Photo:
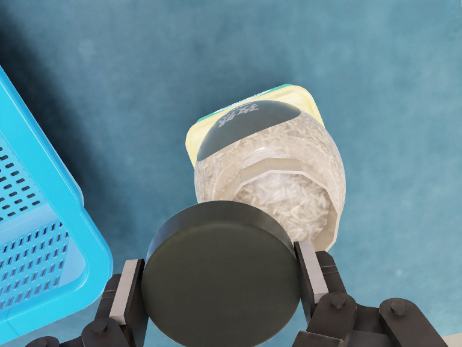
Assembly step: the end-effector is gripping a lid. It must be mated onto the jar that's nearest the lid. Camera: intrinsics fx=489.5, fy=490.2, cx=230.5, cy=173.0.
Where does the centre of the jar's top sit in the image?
(280, 224)
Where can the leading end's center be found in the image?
(221, 264)
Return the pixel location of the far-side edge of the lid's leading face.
(231, 322)
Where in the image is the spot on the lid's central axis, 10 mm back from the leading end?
(221, 278)
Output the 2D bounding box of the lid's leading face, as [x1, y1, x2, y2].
[147, 198, 294, 323]
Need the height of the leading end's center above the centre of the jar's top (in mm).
24
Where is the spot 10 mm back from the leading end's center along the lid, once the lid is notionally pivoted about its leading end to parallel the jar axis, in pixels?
(221, 278)
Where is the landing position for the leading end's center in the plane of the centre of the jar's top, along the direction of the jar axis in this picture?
(220, 236)
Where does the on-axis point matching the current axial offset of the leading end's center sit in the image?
(287, 251)
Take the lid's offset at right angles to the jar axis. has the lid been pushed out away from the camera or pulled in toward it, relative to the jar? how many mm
pushed out away from the camera, 2 mm
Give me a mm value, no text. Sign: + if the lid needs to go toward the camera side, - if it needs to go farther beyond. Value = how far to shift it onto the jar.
2
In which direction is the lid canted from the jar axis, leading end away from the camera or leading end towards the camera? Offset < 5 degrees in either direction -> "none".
none
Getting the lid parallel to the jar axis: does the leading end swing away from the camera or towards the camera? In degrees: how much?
1 degree away
